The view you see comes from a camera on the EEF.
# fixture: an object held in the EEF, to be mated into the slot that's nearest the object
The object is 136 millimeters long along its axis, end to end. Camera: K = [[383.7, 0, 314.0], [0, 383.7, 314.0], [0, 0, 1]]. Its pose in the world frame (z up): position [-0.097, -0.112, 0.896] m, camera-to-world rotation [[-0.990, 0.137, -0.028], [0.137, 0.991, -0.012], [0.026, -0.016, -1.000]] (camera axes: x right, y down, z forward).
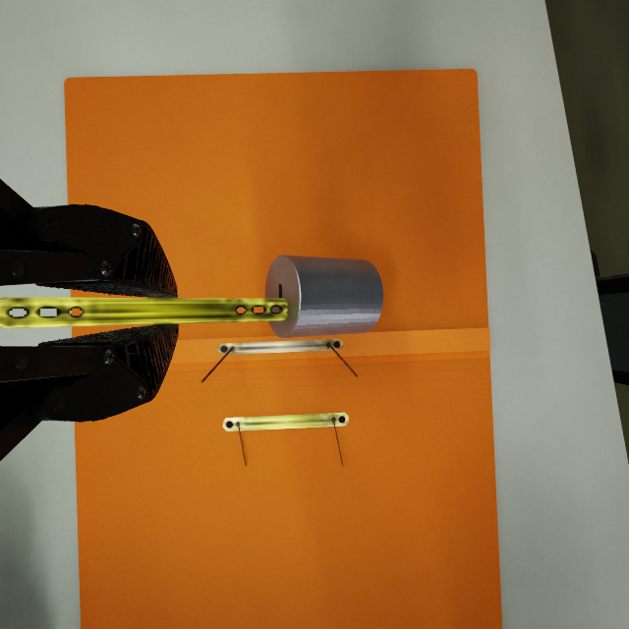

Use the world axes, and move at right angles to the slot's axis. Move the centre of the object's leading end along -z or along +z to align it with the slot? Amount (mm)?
-z, 8.8 mm
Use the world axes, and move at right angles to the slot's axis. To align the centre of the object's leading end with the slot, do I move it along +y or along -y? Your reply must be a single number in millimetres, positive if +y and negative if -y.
-8.8
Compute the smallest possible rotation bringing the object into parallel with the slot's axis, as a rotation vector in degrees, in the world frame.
[0, -1, 1]
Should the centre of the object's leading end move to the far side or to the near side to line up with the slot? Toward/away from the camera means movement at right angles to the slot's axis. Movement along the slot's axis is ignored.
far side
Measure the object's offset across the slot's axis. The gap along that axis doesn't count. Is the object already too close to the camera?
Yes
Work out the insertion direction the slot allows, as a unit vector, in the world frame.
[-0.87, 0.09, -0.48]
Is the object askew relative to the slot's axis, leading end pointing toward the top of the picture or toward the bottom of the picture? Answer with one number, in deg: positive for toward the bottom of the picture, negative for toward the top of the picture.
+1
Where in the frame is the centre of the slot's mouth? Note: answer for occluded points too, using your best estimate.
[280, 296]
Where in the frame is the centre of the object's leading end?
[287, 309]
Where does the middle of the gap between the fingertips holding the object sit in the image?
[169, 311]
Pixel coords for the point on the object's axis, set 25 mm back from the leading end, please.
[247, 310]
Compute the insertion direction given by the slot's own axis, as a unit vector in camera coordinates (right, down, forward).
[0.87, -0.03, 0.50]
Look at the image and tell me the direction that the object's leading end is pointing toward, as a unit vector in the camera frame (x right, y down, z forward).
[0.88, -0.02, 0.48]
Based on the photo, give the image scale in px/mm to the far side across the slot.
0.7
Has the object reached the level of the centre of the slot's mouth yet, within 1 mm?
yes
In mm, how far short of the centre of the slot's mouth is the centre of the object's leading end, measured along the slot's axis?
0.6 mm
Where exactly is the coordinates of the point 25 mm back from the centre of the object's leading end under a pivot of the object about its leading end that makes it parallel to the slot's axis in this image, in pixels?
[247, 310]
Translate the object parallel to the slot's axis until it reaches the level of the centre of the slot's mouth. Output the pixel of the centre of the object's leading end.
[288, 309]
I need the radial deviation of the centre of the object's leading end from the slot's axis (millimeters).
13.0 mm
